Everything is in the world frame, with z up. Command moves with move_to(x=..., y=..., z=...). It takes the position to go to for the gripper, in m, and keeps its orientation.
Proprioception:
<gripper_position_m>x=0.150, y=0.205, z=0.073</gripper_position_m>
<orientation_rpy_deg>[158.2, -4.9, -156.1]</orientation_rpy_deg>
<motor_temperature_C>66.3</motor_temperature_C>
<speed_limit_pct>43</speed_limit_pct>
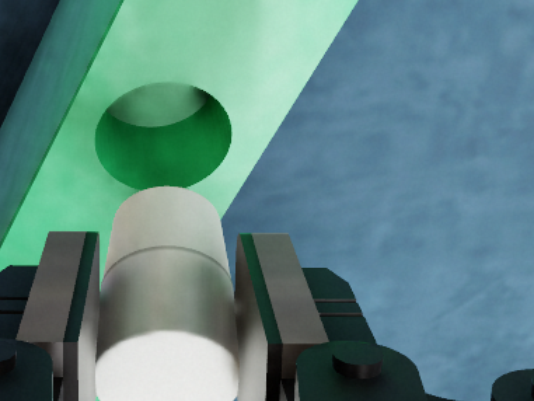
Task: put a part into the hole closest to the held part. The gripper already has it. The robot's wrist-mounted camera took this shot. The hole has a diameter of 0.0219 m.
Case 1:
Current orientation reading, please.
[158.2, -4.9, -156.1]
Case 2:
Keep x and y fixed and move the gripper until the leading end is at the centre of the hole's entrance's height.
move_to(x=0.150, y=0.205, z=0.062)
